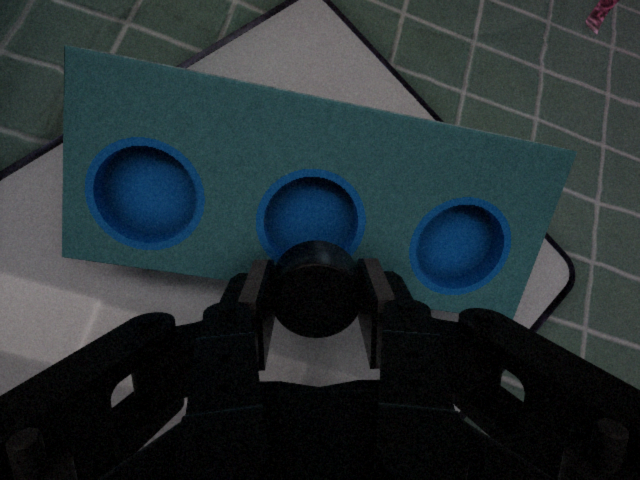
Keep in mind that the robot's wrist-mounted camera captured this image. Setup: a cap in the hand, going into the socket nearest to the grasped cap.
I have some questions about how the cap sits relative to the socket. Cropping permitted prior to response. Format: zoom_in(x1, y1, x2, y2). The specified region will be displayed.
zoom_in(210, 150, 500, 440)
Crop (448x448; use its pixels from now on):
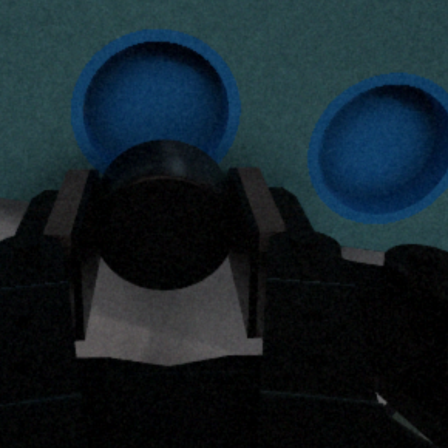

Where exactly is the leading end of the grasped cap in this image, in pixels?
[163, 198]

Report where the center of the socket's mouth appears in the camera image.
[156, 113]

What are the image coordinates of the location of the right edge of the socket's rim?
[228, 99]

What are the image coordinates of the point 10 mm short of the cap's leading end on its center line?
[164, 220]

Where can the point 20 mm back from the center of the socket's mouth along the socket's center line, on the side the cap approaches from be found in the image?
[163, 143]

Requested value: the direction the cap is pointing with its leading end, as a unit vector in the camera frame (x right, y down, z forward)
[-0.03, -0.42, 0.91]

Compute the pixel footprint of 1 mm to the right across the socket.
4.3

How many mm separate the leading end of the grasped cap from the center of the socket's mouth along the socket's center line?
4 mm

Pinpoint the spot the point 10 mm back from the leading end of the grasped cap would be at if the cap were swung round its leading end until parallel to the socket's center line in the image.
[166, 217]

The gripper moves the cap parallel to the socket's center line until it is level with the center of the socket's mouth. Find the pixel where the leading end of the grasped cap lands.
[162, 191]

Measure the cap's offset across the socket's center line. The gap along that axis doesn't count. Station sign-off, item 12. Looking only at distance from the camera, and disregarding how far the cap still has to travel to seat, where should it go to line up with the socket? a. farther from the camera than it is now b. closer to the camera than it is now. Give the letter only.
b

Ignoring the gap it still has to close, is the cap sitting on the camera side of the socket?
No

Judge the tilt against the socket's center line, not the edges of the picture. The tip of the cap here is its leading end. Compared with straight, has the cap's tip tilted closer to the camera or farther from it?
Closer to the camera.

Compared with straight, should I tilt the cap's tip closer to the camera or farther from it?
Farther from the camera.

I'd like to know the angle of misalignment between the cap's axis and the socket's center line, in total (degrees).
6.0
